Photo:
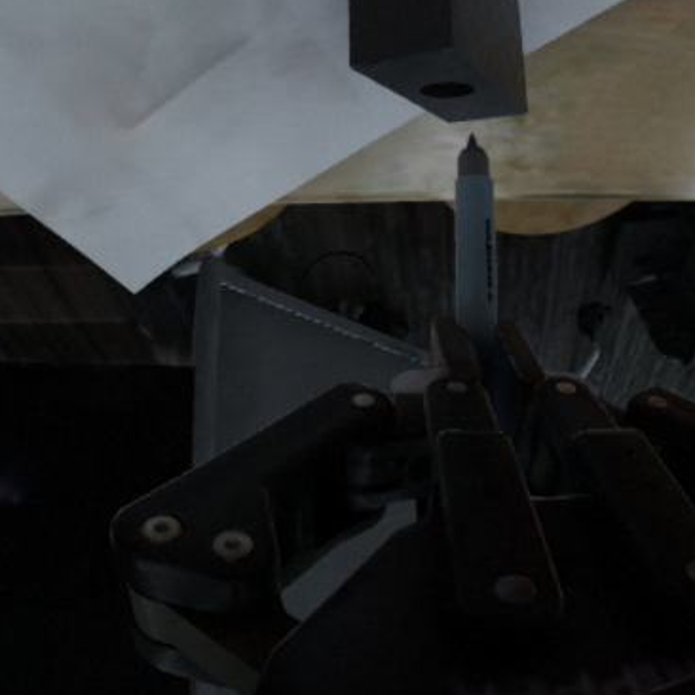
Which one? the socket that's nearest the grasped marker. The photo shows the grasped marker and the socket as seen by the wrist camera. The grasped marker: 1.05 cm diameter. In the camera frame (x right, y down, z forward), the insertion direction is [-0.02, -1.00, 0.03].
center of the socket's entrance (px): (447, 90)
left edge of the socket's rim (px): (419, 91)
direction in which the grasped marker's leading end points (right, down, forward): [0.04, -0.96, 0.29]
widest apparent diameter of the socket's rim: 55 px
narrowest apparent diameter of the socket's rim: 16 px
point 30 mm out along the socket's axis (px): (451, 194)
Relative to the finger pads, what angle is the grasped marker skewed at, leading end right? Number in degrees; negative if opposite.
0
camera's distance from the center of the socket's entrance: 18.7 cm
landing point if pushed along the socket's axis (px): (469, 87)
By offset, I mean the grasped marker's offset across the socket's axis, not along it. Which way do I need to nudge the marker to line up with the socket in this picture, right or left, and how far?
Left, 6.4 mm
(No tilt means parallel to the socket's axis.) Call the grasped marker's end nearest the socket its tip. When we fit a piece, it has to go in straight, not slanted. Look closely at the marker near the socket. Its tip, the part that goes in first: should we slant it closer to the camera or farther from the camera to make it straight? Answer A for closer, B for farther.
A
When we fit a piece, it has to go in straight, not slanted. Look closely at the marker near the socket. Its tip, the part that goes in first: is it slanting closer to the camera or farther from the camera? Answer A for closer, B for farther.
B
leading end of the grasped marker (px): (471, 133)
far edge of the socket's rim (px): (448, 98)
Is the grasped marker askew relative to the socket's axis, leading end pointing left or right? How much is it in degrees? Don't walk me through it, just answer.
0 degrees
